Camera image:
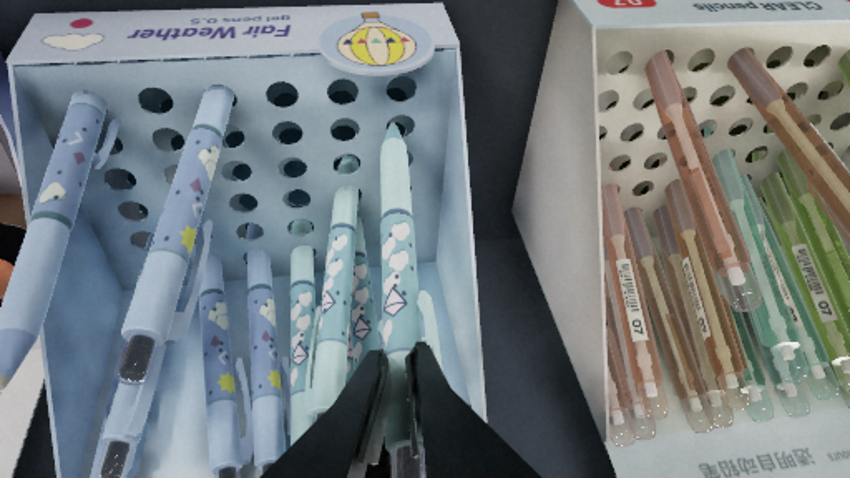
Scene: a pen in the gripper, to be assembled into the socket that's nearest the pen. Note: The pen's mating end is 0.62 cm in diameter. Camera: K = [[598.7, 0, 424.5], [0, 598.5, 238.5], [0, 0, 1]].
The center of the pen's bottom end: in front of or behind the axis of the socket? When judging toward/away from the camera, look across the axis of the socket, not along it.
in front

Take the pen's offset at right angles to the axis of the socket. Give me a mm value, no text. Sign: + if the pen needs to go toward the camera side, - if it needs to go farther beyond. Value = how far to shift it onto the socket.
-4.3

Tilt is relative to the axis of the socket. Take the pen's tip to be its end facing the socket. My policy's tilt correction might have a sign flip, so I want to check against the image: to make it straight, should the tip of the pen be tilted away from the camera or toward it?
The tip should be tilted away from the camera.

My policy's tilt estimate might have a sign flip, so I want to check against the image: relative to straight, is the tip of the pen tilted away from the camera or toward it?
The tip is tilted toward the camera.

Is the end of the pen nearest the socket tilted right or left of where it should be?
right

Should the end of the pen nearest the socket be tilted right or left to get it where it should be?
left
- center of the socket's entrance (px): [400, 127]
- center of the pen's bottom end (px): [392, 124]
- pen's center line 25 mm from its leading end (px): [394, 168]
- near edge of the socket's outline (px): [397, 115]
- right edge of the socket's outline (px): [414, 123]
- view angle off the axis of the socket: 36°
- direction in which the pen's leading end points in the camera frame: [-0.07, -0.76, 0.65]
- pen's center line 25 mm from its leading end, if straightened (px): [403, 164]
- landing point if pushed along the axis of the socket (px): [391, 120]
